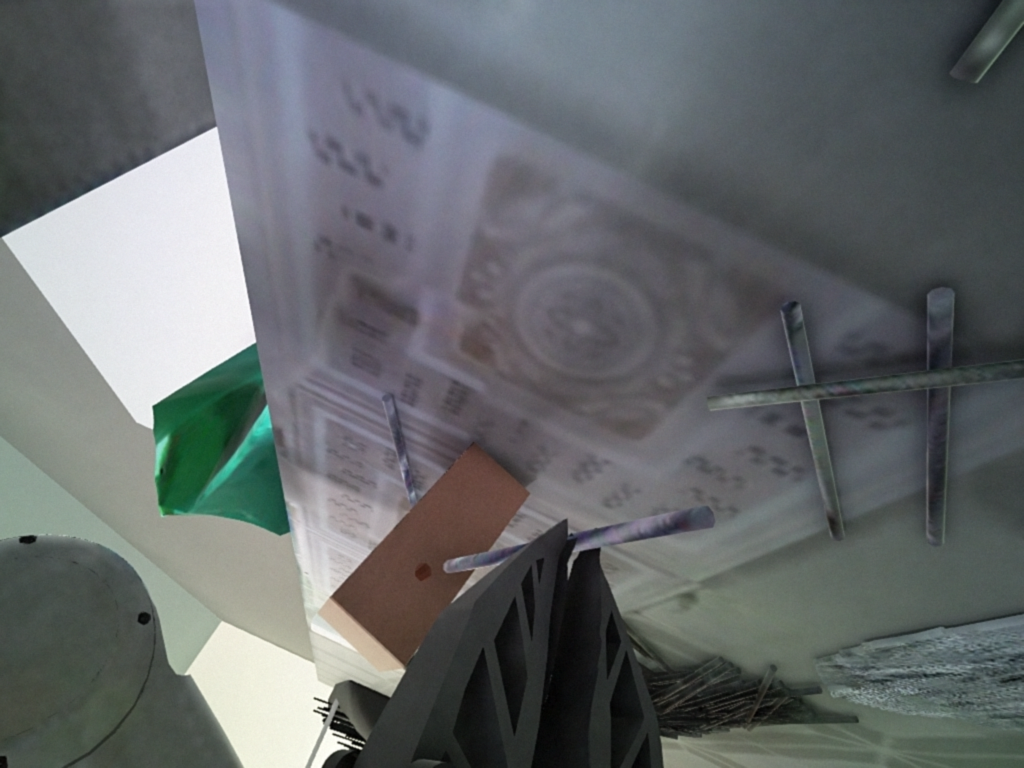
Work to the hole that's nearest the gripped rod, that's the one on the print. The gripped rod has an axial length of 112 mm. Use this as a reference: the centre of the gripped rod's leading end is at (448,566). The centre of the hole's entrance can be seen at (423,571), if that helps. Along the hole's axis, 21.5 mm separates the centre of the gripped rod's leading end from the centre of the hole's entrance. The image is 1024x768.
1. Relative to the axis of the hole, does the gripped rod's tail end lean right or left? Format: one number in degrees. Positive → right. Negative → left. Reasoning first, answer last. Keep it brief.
Leading end at (448,566)
50 mm back along its center line: (527,551)
If it were straight, that would be at (501,532)
The difference has a component of 28.3 px right
At about 3.07 px/mm, that's 28.3 / 3.07 = 9.2 mm
Its tail end leans asin(9.2 / 50) = 11° that way, so its leading end points left
Answer: 11

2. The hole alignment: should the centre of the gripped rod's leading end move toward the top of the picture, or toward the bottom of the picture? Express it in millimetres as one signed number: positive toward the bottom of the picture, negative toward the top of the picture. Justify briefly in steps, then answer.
Leading end at (448,566), hole at (423,571)
Gap along the axis ≈ 21.5 mm
Pushed straight in, it lands at (432,577)
Its miss has a component of 4.4 px toward the bottom of the picture
Scale that way ≈ 2.59 px/mm
Offset = 4.4 / 2.59 = 1.7 mm
Answer: -1.7

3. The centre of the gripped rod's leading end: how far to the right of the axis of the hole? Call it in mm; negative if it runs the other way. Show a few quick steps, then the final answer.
Leading end at (448,566), hole at (423,571)
Gap along the axis ≈ 21.5 mm
Pushed straight in, it lands at (432,577)
Its miss has a component of 9.7 px right
Scale that way ≈ 2.38 px/mm
Offset = 9.7 / 2.38 = 4.1 mm
Answer: 4.1

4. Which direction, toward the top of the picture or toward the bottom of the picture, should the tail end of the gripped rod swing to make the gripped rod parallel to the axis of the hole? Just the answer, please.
up

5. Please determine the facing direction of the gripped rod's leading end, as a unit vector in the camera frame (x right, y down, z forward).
[-0.57, 0.37, 0.73]

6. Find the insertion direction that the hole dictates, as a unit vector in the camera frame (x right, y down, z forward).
[-0.41, 0.49, 0.77]

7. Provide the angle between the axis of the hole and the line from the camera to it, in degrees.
18

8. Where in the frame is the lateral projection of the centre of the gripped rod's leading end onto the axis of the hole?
(438,560)
